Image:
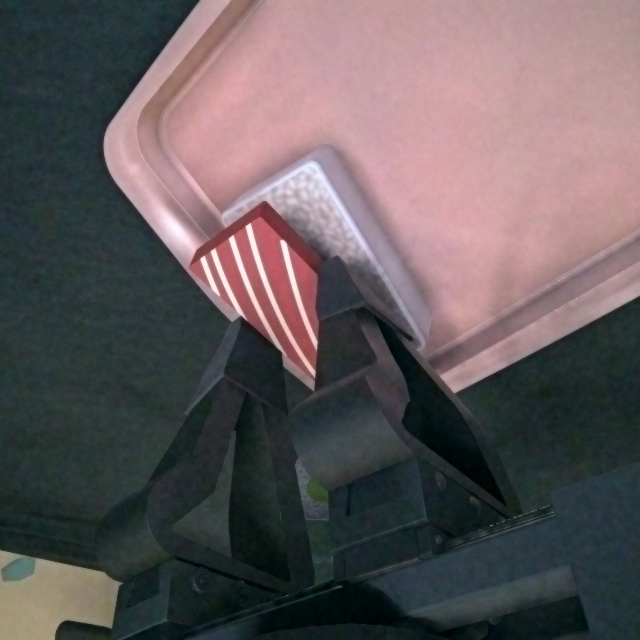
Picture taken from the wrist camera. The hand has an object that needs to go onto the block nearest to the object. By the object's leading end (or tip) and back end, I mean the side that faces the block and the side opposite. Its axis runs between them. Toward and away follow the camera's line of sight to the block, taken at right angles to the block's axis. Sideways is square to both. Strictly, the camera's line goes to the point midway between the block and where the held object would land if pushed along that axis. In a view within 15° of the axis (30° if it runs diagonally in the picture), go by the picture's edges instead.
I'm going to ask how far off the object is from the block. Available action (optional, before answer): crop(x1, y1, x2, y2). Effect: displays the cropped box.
crop(110, 90, 500, 480)
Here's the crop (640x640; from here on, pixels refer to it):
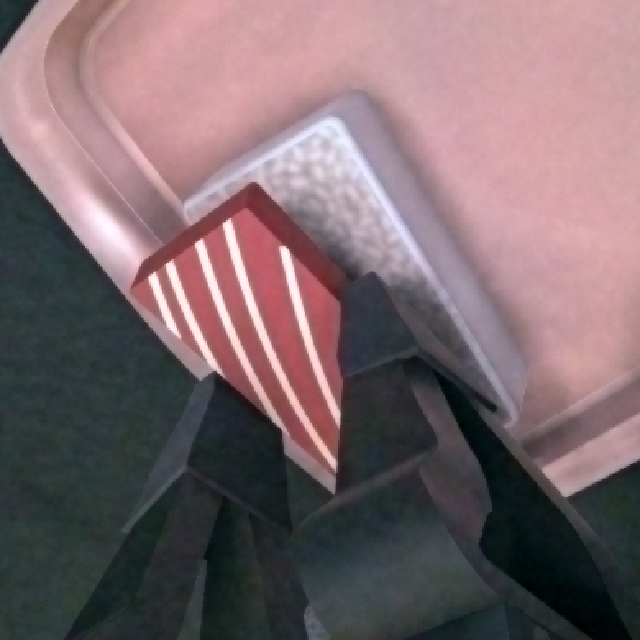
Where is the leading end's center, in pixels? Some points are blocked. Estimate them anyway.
[332, 356]
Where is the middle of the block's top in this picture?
[350, 318]
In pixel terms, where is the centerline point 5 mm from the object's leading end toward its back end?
[330, 373]
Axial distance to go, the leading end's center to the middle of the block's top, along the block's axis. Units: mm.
11.0 mm
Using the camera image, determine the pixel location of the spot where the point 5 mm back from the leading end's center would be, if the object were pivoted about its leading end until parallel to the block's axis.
[325, 369]
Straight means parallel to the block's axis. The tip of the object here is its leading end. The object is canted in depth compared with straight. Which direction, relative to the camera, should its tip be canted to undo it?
Away from the camera
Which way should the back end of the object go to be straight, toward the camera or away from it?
Toward the camera, by 4°.
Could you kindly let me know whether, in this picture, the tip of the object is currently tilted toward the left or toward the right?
The tip is tilted toward the left.
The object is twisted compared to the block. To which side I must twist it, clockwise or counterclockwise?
Clockwise
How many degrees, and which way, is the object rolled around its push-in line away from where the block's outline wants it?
6° counterclockwise.
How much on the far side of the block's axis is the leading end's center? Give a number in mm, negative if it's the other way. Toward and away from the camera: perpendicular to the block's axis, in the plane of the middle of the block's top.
2.7
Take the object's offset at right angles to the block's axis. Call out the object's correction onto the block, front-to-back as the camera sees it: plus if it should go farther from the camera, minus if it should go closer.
-2.7 mm
